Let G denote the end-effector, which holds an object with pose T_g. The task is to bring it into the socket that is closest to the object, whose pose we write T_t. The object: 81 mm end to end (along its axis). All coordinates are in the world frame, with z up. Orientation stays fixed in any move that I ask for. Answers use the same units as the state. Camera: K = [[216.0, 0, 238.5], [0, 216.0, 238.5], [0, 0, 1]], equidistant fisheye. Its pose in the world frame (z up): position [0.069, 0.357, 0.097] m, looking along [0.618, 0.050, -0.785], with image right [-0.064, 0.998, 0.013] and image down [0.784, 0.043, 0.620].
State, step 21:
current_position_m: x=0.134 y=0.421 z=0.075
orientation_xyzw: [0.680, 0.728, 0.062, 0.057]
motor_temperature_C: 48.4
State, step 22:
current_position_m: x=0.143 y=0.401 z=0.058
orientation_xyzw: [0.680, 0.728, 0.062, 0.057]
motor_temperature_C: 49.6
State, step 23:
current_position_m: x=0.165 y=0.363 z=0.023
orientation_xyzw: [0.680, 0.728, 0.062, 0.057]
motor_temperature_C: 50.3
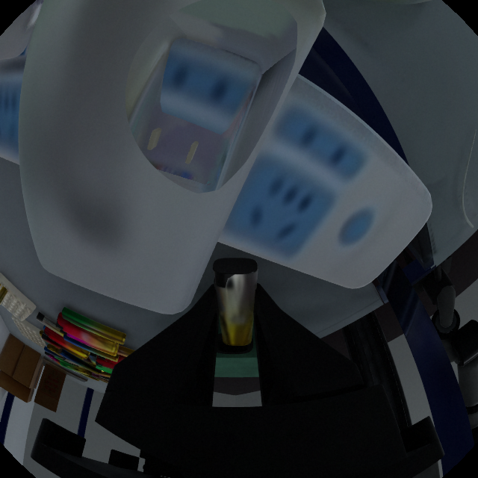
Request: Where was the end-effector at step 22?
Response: x=0.143 y=0.401 z=0.058
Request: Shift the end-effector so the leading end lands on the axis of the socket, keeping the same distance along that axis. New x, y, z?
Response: x=0.165 y=0.359 z=0.024
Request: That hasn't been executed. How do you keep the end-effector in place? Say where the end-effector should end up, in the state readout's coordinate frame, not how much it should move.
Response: x=0.165 y=0.363 z=0.023
